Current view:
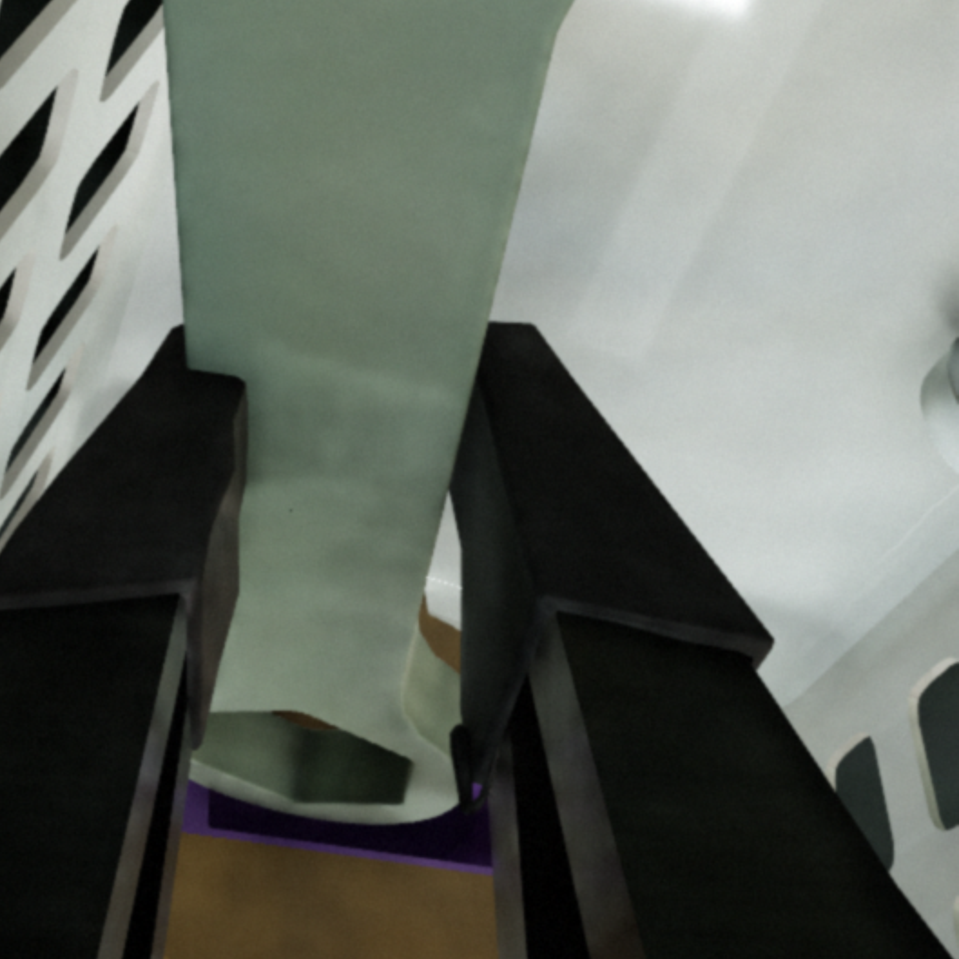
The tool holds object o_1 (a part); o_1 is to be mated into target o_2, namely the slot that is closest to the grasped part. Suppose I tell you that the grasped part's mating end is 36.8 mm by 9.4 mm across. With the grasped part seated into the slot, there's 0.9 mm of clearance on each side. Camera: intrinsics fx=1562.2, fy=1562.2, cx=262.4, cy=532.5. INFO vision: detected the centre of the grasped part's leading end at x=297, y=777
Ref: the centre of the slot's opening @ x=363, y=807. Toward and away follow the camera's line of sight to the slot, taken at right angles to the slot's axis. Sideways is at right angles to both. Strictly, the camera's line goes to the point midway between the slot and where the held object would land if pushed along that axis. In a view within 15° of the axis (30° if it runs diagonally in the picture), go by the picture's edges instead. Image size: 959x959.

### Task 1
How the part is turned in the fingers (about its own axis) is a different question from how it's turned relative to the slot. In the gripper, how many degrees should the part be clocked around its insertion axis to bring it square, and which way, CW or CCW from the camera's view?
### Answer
10° CCW
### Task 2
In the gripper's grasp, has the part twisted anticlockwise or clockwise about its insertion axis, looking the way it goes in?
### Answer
Clockwise
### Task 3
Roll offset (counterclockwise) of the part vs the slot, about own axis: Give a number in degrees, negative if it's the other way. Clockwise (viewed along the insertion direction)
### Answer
-11
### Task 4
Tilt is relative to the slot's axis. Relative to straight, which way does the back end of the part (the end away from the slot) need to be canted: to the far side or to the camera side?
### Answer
Far side
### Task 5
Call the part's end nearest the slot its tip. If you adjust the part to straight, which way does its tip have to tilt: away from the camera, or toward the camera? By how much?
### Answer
Toward the camera, 16 degrees
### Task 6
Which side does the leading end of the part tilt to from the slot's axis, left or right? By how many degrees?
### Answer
8° right
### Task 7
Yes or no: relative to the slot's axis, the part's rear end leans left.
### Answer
Yes
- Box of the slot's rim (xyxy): [207, 742, 514, 870]
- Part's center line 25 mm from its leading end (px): x=306, y=698
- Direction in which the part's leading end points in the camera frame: [-0.02, 0.47, 0.88]
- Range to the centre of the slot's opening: 19.2 cm
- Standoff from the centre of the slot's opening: 2.1 mm
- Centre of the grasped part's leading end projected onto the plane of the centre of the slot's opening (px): x=292, y=785
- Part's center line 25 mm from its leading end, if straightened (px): x=368, y=670
